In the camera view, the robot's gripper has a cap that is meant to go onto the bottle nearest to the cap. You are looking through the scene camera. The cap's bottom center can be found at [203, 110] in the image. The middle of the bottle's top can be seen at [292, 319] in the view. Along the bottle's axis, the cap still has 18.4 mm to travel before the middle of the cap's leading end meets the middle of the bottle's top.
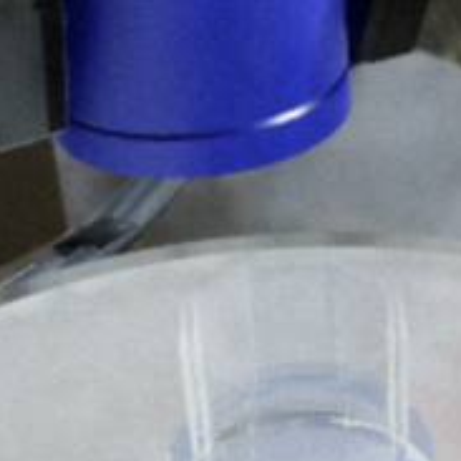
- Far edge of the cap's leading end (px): [201, 54]
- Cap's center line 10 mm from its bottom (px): [190, 16]
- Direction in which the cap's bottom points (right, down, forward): [0.06, 0.76, 0.64]
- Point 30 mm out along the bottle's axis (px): [273, 54]
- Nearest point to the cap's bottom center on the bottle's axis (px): [281, 166]
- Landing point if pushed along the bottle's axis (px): [220, 258]
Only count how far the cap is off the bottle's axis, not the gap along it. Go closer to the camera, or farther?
Closer.
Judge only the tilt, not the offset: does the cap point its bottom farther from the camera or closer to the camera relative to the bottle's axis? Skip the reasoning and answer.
Closer
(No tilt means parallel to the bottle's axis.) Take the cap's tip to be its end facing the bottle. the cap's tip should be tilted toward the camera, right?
no
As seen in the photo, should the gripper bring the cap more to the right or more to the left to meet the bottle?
It should bring it more to the right.
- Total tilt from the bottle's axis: 3°
